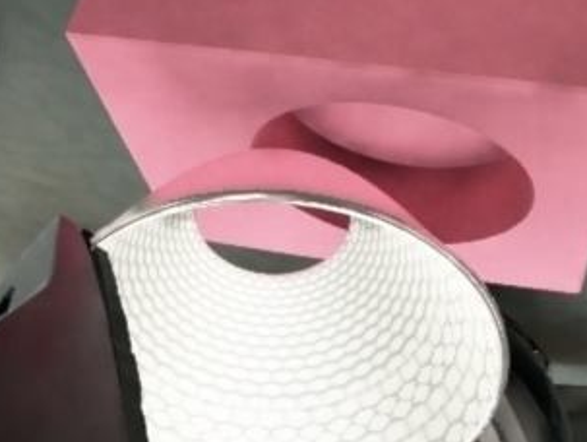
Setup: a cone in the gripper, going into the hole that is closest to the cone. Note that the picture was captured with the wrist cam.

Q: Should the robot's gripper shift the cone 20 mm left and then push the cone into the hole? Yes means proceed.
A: No. That move goes the wrong way. Tilt the cone's tail end 9° left and 28° away from the camera, pivoting on its leading end. Move the cone 20 mm right. Then guide it straight in.
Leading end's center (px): [272, 217]
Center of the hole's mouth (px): [390, 181]
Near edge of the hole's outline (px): [414, 110]
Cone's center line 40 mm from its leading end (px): [265, 381]
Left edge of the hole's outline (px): [250, 149]
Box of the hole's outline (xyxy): [251, 102, 533, 244]
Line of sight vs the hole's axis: 63°
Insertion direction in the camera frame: [0.24, -0.82, 0.52]
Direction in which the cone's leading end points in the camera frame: [0.04, -0.51, 0.86]
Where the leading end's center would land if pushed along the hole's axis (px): [288, 157]
